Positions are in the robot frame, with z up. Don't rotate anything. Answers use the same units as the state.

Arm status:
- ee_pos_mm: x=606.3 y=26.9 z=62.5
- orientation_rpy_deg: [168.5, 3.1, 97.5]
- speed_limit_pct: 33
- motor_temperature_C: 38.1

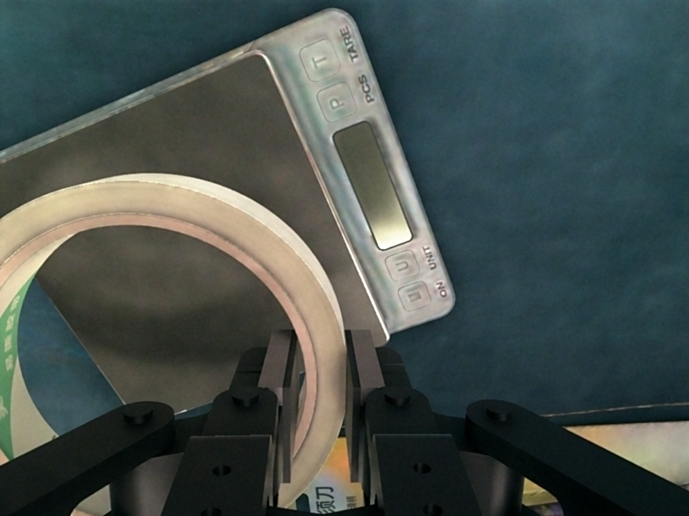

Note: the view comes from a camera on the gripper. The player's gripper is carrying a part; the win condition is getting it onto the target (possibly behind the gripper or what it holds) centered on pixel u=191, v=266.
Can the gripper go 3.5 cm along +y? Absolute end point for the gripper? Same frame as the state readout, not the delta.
x=606.3 y=61.9 z=62.5
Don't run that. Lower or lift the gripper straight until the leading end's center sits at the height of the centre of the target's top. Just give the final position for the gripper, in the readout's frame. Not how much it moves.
x=606.3 y=26.9 z=30.5
